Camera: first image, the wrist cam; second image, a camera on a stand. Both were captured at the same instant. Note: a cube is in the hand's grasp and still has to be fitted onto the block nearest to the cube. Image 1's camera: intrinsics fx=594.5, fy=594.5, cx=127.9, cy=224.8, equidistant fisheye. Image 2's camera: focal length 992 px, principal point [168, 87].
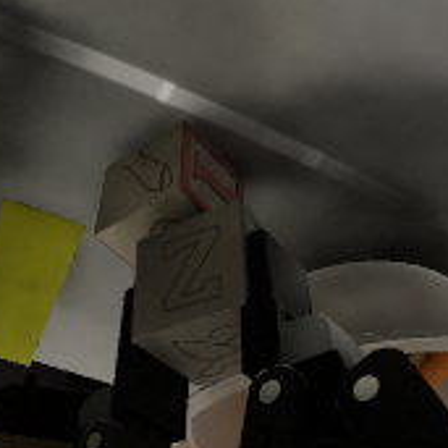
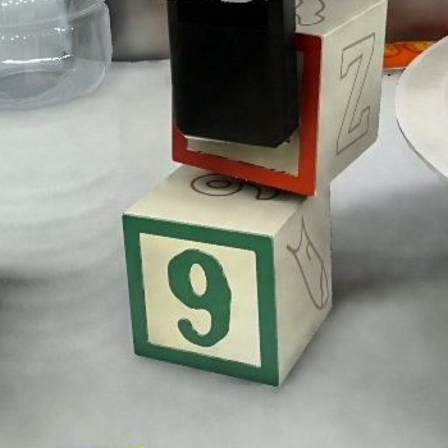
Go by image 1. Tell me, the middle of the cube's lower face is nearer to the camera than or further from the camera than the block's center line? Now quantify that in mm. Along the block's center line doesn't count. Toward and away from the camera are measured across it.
nearer, 3.2 mm

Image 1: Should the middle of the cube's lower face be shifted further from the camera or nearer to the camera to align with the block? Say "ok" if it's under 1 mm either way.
further

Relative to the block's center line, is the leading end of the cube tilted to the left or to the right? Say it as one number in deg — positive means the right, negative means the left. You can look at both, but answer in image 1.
-2.4

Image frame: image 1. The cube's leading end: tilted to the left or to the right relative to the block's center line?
left

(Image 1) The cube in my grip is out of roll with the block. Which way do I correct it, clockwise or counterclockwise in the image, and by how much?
Counterclockwise, by 5.2°.

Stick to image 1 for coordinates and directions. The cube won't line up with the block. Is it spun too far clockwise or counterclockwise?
It's spun 5.2° too far clockwise.

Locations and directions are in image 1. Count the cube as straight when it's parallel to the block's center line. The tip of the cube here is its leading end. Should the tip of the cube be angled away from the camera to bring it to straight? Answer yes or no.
yes

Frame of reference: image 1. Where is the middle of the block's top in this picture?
[169, 244]

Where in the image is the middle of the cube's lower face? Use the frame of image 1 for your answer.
[216, 250]

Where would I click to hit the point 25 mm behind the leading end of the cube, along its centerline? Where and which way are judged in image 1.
[219, 333]

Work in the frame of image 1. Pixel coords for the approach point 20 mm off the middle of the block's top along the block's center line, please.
[165, 303]

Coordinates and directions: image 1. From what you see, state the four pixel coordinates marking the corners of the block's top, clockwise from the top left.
[91, 235], [180, 186], [247, 252], [160, 291]

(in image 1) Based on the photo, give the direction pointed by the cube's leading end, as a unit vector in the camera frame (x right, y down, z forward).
[0.06, -0.77, 0.64]

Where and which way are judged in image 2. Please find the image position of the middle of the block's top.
[228, 191]

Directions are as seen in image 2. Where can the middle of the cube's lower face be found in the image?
[277, 151]

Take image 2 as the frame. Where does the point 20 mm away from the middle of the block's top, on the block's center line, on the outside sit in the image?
[223, 89]

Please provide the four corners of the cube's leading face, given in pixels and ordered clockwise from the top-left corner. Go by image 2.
[170, 161], [246, 112], [378, 140], [314, 198]

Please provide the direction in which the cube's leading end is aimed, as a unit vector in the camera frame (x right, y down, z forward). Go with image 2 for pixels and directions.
[0.00, 0.94, 0.34]

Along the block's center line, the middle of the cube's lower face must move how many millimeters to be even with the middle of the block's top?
4.3 mm

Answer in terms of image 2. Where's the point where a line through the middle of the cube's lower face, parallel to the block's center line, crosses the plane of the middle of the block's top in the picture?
[278, 171]

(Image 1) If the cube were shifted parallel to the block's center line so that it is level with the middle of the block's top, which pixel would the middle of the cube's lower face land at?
[216, 238]
